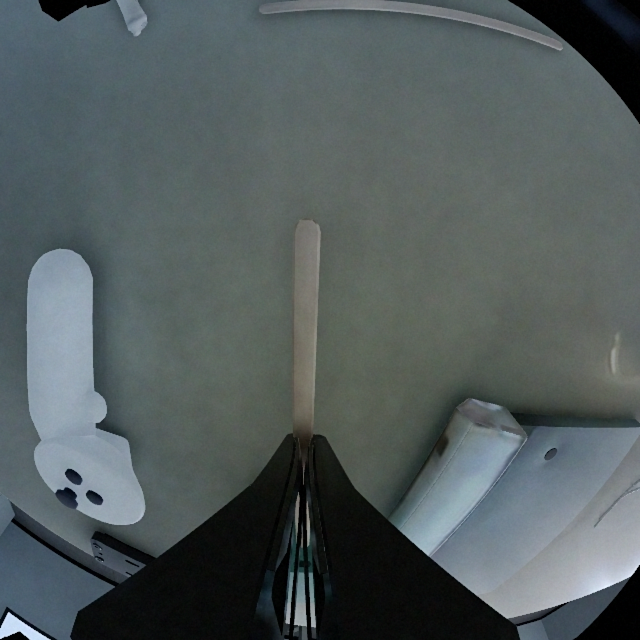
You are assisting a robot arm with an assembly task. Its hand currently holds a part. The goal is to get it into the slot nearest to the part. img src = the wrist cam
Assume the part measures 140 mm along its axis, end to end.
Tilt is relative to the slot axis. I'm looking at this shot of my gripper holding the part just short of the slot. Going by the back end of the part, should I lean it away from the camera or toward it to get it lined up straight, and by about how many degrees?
Away from the camera, 4°

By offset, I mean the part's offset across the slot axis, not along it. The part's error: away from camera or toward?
Away from the camera.

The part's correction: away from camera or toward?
Toward the camera.
